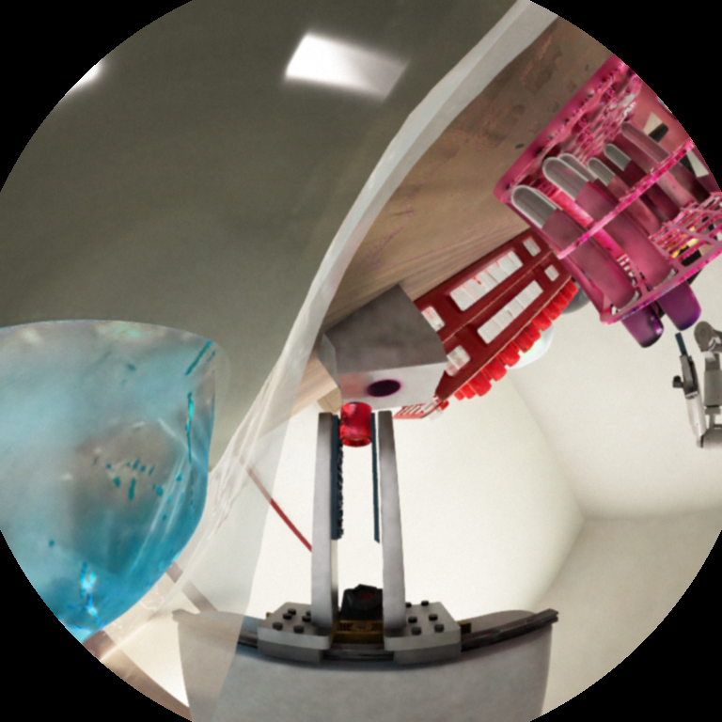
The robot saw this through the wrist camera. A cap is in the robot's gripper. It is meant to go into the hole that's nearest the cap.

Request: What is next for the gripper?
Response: Swing the cap's tail end 6° right and 5° farther from the camera, pivoting on its leading end. Move the cap 14 mm right. Then guide it straight in.
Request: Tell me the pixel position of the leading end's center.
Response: (356, 409)
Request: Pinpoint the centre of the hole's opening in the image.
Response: (383, 388)
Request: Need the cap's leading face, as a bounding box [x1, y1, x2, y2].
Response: [340, 401, 371, 416]
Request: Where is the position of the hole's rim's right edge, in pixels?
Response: (400, 385)
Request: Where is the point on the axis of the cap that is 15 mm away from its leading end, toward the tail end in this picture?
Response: (356, 439)
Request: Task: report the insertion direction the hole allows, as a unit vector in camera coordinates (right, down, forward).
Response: [-0.12, -0.82, 0.56]
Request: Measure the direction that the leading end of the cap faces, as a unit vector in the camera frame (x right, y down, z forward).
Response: [-0.01, -0.78, 0.63]
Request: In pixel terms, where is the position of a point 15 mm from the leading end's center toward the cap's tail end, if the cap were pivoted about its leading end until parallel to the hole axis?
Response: (360, 440)
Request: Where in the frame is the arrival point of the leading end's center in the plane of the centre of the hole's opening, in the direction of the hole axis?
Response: (354, 394)
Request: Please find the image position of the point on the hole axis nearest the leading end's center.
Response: (386, 403)
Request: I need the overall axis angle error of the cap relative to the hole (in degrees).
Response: 8°
